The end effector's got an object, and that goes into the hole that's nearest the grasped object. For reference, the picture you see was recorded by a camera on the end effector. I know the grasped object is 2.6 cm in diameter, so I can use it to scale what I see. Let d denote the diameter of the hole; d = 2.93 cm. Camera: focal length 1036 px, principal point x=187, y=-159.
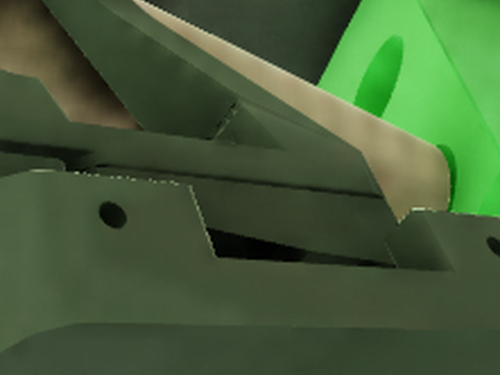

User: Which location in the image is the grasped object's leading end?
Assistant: x=407, y=212

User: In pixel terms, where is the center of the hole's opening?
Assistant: x=416, y=219

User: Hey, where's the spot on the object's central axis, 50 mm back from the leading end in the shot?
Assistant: x=169, y=98

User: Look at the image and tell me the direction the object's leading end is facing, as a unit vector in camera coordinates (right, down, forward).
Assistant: [0.87, 0.46, 0.17]

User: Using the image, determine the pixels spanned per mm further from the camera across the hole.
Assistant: 1.9

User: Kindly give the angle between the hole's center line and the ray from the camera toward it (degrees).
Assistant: 70°

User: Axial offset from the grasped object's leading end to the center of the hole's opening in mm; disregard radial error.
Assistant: 2.5 mm

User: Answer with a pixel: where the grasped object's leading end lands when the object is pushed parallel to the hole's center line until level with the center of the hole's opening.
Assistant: x=419, y=218

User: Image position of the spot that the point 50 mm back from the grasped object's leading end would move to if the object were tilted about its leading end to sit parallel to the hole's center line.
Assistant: x=160, y=97

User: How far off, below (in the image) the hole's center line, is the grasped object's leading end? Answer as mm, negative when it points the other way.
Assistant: -0.5

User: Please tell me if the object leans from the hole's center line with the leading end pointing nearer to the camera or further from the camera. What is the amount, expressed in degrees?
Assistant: further, 9°

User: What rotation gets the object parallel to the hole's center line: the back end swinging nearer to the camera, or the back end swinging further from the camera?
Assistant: further
